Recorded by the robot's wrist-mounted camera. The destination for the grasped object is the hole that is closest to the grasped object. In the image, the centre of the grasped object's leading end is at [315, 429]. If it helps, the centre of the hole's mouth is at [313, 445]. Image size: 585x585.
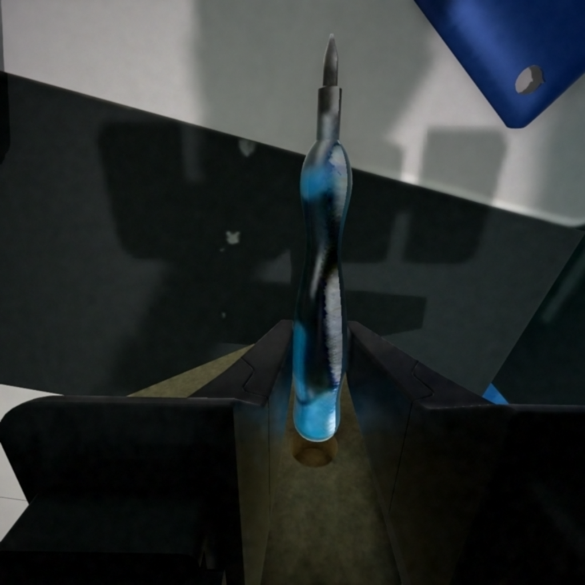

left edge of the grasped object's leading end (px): [296, 428]
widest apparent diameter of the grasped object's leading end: 38 px
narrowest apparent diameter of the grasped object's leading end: 29 px
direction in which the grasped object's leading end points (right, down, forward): [-0.01, 0.93, 0.36]
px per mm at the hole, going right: 2.7
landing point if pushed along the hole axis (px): [315, 436]
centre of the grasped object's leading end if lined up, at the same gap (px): [313, 437]
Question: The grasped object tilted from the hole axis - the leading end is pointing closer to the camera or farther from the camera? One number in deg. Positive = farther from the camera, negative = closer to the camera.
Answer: -4
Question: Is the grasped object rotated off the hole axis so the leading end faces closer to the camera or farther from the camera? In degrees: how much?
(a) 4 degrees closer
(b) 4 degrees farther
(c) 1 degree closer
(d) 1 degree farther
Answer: a
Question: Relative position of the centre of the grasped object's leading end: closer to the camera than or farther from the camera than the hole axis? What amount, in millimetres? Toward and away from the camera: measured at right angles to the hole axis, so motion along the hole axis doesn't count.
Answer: 3.8 mm farther
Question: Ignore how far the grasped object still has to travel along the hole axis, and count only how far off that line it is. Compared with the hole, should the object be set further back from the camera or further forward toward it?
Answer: Further forward
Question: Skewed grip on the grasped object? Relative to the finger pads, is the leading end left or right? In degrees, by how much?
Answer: 1 degree right
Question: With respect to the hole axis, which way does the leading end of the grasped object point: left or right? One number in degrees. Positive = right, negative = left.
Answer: -1
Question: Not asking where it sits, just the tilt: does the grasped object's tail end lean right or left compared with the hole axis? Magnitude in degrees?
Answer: 1 degree right
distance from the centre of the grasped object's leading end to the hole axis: 3.9 mm
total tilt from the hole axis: 4 degrees
